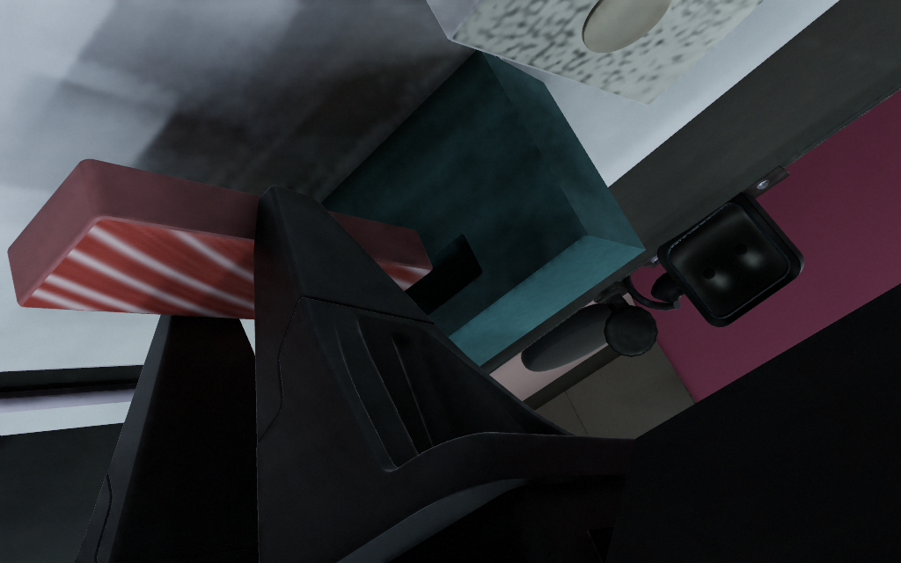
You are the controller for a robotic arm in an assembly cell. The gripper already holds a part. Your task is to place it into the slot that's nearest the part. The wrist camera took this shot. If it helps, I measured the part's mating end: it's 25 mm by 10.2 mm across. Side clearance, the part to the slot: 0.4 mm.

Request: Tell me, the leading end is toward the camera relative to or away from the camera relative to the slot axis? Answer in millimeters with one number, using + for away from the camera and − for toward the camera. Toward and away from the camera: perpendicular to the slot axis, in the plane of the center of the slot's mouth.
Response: 3.8

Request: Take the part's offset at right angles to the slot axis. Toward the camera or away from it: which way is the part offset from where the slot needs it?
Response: Away

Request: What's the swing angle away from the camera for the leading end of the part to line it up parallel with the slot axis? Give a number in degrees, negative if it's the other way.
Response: -1

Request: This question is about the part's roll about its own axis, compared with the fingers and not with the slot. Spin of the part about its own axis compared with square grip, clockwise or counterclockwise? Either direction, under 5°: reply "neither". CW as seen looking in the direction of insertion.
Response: neither

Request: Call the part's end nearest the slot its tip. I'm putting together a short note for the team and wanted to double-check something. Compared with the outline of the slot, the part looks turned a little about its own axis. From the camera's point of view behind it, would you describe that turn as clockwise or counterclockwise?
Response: Clockwise

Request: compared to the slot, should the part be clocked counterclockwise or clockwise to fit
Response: counterclockwise

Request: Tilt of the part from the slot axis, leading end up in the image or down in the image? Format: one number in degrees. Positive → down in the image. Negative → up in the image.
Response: 1
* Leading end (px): (388, 279)
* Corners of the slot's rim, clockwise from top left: (389, 294), (463, 232), (483, 272), (406, 332)
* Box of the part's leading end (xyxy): [344, 229, 436, 326]
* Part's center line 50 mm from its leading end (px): (196, 254)
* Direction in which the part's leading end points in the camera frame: [0.59, 0.08, 0.81]
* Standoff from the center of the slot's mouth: 11.6 mm
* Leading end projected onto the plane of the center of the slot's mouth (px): (421, 282)
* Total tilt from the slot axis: 1°
